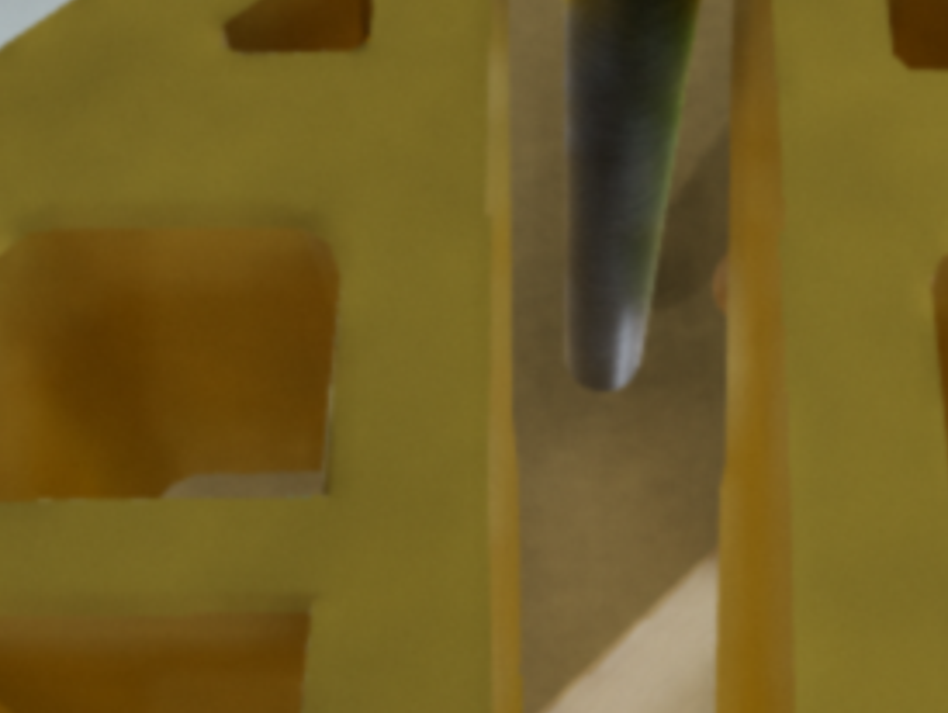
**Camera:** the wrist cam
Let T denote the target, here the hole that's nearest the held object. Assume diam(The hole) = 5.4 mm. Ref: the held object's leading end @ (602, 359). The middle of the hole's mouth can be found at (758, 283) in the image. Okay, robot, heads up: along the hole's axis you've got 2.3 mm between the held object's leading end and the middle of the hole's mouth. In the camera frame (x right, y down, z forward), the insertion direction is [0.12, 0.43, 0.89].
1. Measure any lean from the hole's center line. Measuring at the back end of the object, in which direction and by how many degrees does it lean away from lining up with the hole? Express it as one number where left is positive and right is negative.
-8°

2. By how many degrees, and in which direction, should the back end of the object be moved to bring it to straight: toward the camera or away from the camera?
4°, away from the camera

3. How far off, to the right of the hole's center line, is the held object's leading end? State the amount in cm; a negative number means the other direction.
-1.00

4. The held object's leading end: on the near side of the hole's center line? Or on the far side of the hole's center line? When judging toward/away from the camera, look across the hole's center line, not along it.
near side

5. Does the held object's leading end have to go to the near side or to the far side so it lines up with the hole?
far side
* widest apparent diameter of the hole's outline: 92 px
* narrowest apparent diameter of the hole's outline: 87 px
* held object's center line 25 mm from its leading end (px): (613, 215)
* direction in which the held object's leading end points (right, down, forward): [-0.03, 0.41, 0.91]
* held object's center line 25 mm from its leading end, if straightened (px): (537, 202)
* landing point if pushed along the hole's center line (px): (607, 371)
